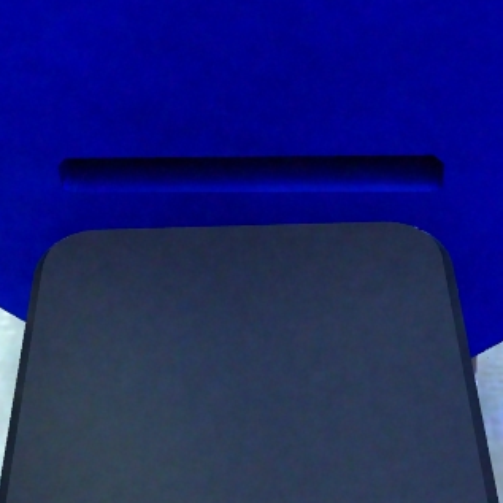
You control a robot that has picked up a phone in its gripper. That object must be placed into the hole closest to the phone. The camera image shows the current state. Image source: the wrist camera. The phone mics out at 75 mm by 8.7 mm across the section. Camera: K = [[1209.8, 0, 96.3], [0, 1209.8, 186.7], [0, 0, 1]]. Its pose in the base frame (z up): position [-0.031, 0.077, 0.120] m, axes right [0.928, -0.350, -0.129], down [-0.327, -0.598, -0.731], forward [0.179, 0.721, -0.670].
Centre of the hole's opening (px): (245, 174)
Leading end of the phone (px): (238, 235)
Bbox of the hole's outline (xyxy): [57, 155, 443, 192]
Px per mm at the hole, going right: 5.1
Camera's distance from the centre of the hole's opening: 24.1 cm
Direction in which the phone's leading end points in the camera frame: [0.08, -0.67, 0.74]
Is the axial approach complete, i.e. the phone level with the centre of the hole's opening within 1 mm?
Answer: No
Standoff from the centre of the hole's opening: 16.8 mm
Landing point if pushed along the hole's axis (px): (245, 175)
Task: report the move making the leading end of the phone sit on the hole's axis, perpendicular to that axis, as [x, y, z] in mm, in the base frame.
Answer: [0.0, 0.0, 0.2]
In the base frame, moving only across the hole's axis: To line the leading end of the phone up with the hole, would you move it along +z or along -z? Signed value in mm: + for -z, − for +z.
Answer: -0.2
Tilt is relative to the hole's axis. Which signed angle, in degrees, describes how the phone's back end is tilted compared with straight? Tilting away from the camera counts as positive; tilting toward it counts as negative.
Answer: -1.5°
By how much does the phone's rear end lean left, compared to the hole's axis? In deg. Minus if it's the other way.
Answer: -4.8
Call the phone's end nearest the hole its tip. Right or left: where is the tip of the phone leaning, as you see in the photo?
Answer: left
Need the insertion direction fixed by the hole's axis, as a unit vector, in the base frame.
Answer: [0.50, 0.87, 0.00]
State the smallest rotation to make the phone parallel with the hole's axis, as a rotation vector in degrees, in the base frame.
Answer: [1, 0, -5]
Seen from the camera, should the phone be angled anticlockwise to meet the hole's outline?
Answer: Yes
